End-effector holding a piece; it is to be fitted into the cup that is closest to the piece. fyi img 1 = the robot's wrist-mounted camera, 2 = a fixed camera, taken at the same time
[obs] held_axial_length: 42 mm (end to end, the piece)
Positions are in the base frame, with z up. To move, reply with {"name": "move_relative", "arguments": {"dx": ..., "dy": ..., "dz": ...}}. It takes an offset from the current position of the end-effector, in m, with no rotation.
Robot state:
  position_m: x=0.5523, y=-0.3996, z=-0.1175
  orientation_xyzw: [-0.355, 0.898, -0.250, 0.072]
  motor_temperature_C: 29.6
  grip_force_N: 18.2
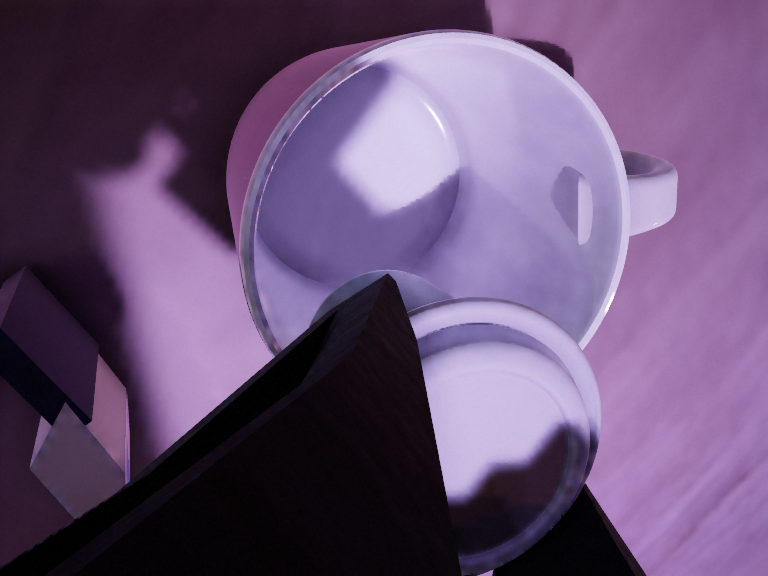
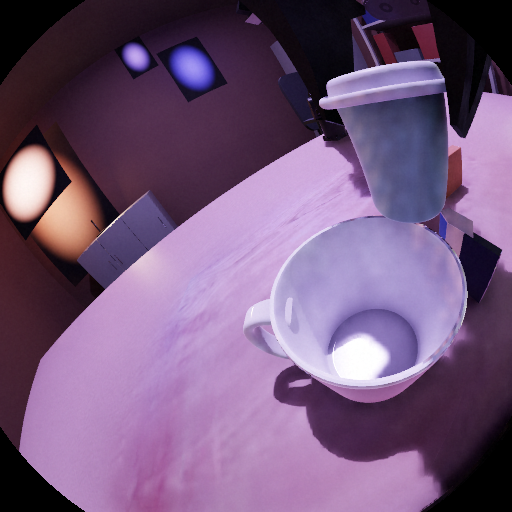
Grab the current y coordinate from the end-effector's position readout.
-0.3996
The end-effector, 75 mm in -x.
{"name": "move_relative", "arguments": {"dx": -0.0750, "dy": 0.0000, "dz": 0.0000}}
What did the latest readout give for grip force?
18.2 N
